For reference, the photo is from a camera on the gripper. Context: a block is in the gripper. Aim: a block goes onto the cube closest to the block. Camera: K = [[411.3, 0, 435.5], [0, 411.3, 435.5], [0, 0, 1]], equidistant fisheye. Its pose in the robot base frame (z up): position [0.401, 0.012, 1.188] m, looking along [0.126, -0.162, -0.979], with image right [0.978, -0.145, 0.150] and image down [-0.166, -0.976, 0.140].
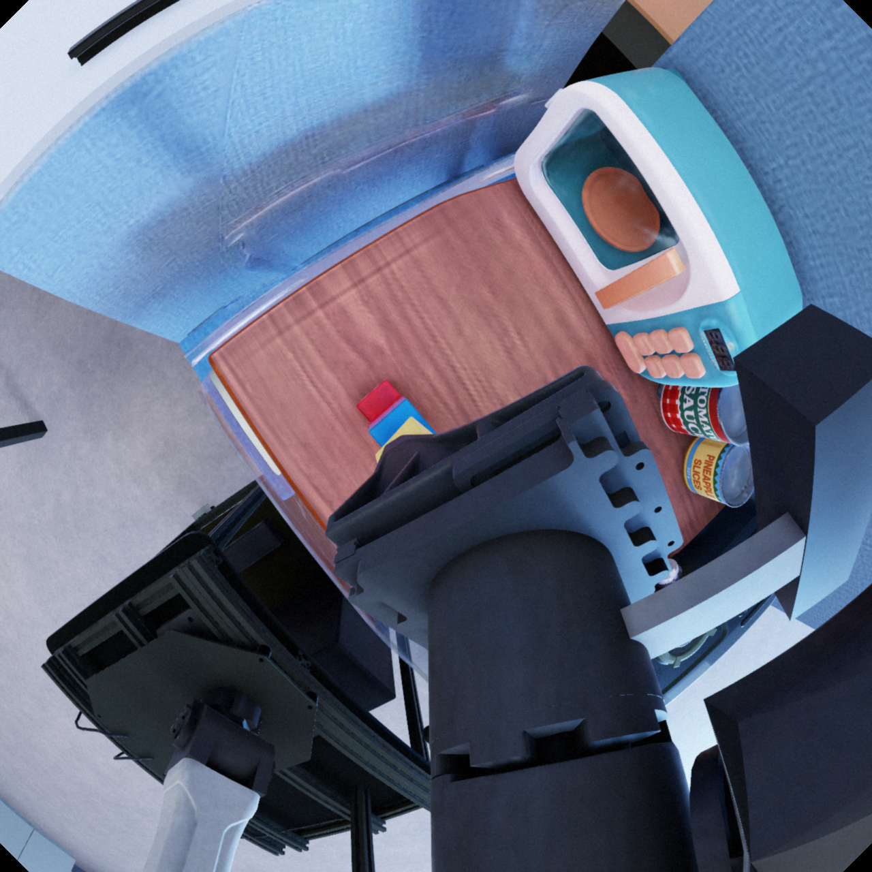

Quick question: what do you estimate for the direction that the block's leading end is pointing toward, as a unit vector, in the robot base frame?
[-0.08, 0.26, -0.96]
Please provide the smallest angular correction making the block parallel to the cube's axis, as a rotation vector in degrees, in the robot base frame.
[-15, -5, 0]
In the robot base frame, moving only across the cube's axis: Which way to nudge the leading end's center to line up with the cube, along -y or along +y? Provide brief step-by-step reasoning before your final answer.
Move right ≈ -4.0 mm, along [0.99, -0.15, 0.00]
Move toward the bottom of the picture ≈ -7.8 mm, along [-0.15, -0.99, 0.00]
y: -4.0 × -0.15 + -7.8 × -0.99 = 8.3 mm
Final answer: +y
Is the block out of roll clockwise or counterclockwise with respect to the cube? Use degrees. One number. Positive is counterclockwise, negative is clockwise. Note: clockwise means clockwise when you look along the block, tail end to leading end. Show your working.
Across its leading end, its midline runs from [395, 470] to [430, 431]
Matched to the cube, that would run from [392, 468] to [433, 434]
So it's rolled about 9° counterclockwise
Final answer: +9
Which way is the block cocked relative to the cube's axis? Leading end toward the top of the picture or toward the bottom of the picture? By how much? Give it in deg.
Unclear from this view: somewhere between 30° up and 2° up. I'd look again from closer, or from another side.
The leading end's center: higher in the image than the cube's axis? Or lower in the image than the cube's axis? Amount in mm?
Lower, 7.8 mm
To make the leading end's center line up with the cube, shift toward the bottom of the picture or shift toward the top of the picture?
Up
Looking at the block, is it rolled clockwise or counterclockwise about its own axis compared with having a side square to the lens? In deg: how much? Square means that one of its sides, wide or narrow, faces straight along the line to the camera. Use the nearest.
Counterclockwise, 22°
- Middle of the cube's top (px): [404, 434]
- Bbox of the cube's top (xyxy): [367, 397, 440, 470]
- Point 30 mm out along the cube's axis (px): [408, 442]
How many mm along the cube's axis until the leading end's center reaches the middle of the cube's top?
Hard to tell when looking along the axis: roughly 1 to 25 mm. A side view would settle it.
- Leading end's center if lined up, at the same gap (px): [405, 437]
